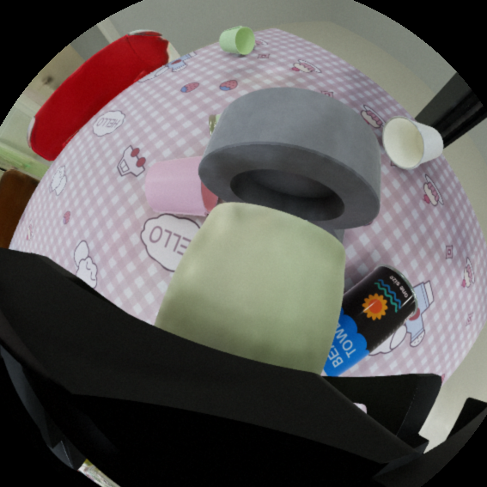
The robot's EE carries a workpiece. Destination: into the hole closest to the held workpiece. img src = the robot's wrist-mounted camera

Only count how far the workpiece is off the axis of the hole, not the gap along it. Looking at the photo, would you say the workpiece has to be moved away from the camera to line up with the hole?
Yes
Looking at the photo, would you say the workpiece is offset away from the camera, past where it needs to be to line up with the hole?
No
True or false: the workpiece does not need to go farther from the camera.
False
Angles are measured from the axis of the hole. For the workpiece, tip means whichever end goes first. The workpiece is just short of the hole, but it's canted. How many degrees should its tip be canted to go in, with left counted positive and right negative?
+5°
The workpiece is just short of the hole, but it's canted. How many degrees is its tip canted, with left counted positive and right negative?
-5°
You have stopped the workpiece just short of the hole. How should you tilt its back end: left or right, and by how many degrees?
Right, 5°
